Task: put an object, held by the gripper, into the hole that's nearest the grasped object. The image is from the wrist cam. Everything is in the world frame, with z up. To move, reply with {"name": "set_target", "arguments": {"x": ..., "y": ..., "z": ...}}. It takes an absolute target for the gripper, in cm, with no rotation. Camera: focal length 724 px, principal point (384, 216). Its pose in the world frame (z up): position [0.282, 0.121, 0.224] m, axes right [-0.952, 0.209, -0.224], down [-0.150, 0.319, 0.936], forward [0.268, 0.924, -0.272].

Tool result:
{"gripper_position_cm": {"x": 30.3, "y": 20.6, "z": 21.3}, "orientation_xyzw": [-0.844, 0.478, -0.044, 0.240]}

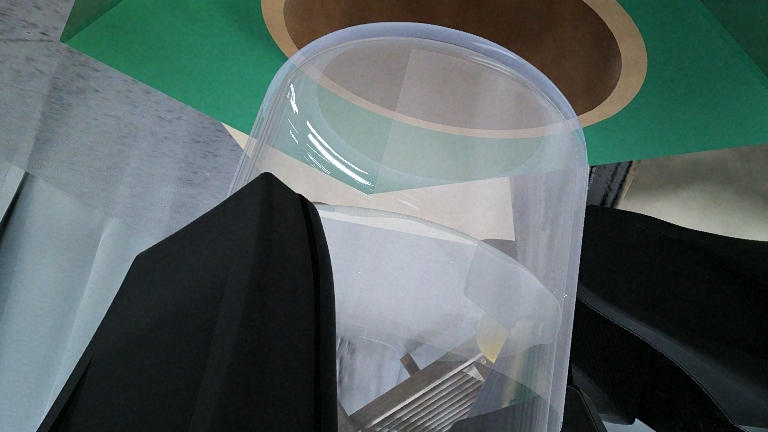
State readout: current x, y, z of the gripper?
{"x": 30.3, "y": 20.6, "z": 21.3}
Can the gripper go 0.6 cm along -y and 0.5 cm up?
{"name": "set_target", "arguments": {"x": 30.3, "y": 20.0, "z": 21.8}}
